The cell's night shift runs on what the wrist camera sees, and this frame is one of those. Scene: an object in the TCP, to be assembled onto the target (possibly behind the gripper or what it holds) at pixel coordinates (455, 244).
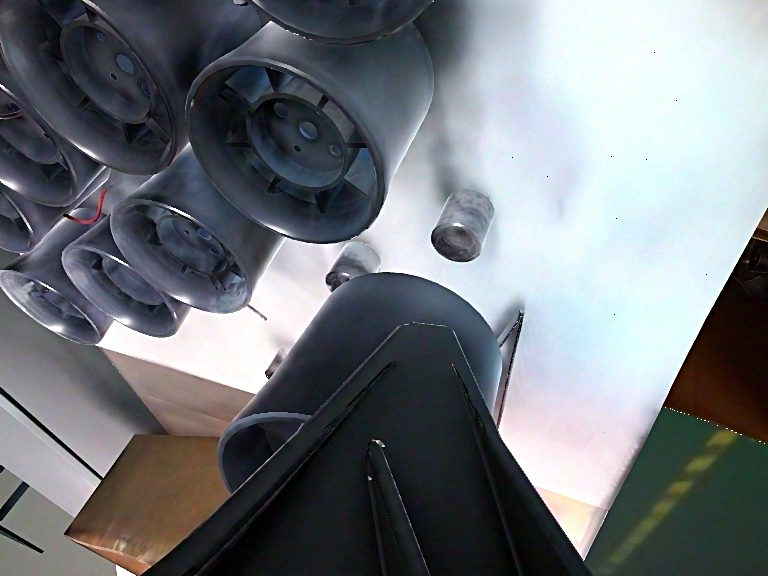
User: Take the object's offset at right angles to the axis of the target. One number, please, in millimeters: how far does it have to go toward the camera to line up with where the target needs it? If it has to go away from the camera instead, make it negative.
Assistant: -5 mm
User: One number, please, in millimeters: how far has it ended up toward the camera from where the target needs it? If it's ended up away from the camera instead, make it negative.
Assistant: +5 mm
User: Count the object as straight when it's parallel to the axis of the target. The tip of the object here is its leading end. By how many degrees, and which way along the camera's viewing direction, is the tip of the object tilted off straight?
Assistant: 11.1° away from the camera
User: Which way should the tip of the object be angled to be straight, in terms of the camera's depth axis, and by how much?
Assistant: Toward the camera, 11.1°
